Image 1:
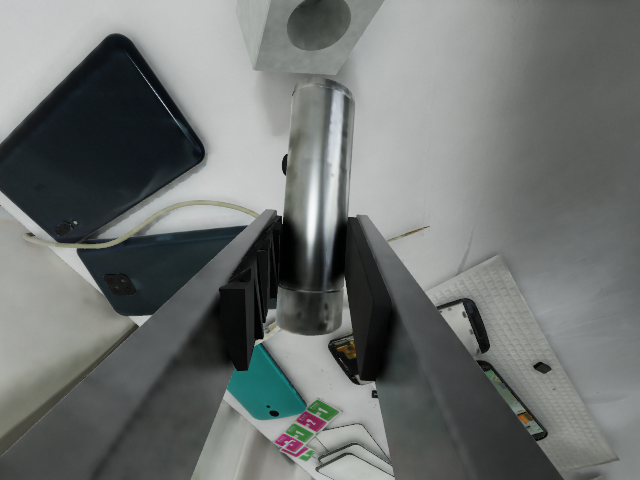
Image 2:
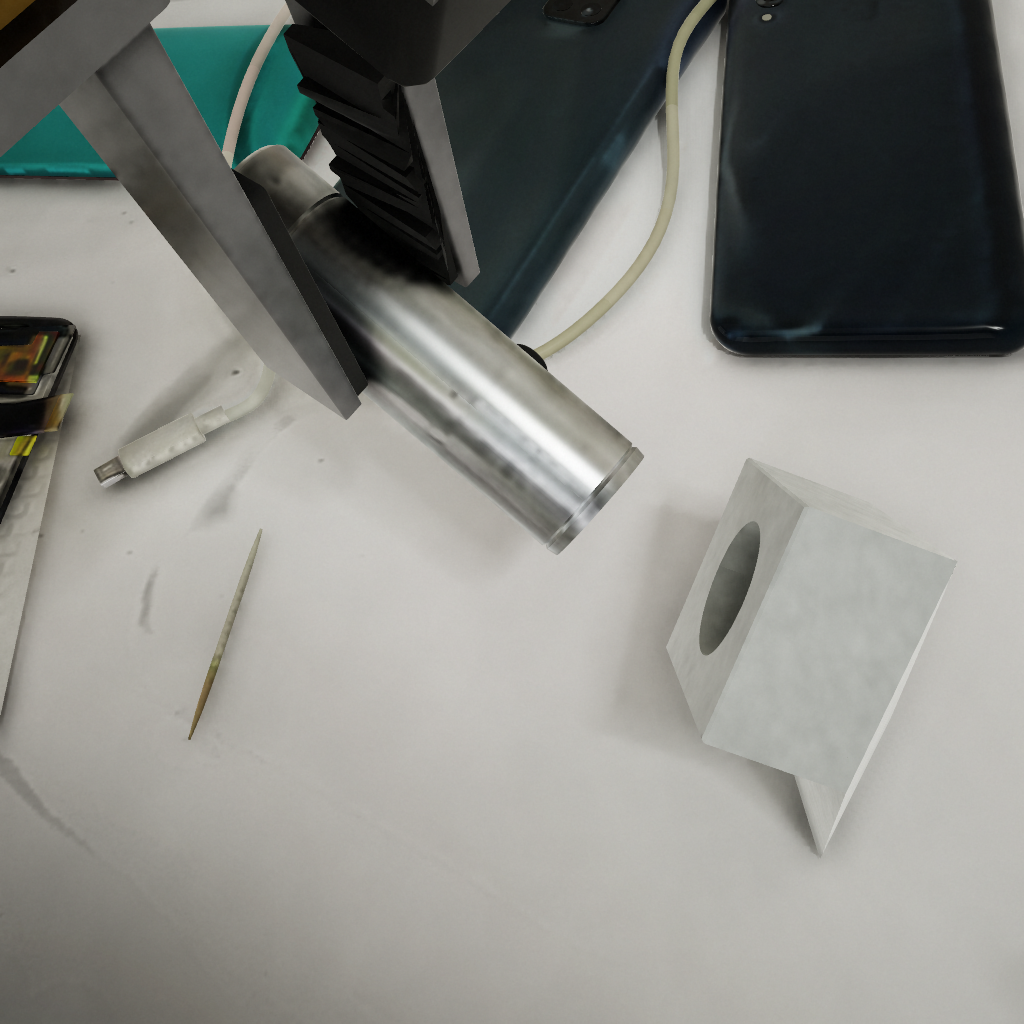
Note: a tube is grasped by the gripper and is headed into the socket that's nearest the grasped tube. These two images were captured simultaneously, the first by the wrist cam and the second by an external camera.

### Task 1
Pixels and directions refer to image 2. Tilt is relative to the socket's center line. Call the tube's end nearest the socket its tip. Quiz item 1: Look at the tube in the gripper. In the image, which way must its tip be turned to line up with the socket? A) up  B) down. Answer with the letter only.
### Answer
A
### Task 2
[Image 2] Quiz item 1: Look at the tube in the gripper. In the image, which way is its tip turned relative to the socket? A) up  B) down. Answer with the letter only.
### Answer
B
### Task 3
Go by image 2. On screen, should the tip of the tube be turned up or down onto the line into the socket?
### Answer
up
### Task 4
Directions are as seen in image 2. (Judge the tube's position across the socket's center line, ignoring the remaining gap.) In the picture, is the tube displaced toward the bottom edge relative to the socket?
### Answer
No
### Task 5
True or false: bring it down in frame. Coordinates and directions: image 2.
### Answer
True
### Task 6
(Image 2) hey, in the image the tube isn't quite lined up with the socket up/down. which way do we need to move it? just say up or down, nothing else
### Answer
down
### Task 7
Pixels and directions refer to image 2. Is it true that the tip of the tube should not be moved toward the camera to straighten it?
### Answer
Yes
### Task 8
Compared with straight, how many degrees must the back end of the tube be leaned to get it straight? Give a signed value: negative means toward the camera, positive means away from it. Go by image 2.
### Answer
-5°
